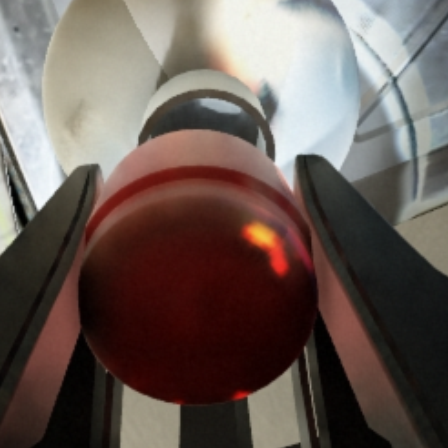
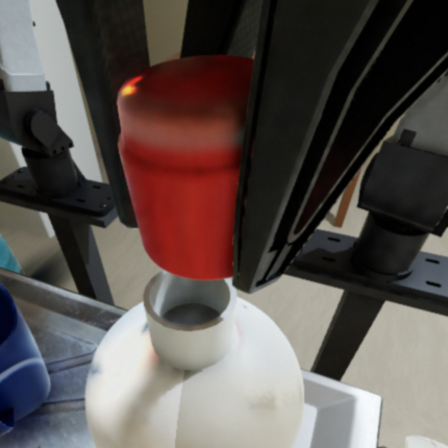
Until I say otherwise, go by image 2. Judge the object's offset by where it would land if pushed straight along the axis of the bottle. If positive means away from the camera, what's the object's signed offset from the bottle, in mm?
+2.6 mm
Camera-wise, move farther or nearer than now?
Nearer
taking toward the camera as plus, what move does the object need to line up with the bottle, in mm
+2.6 mm
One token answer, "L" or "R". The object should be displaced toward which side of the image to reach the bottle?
L
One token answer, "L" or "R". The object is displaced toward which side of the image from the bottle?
R
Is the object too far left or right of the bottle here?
right
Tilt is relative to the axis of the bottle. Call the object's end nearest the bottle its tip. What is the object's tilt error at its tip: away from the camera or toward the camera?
The tip is off by 3° away from the camera.
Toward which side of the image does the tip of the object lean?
Right
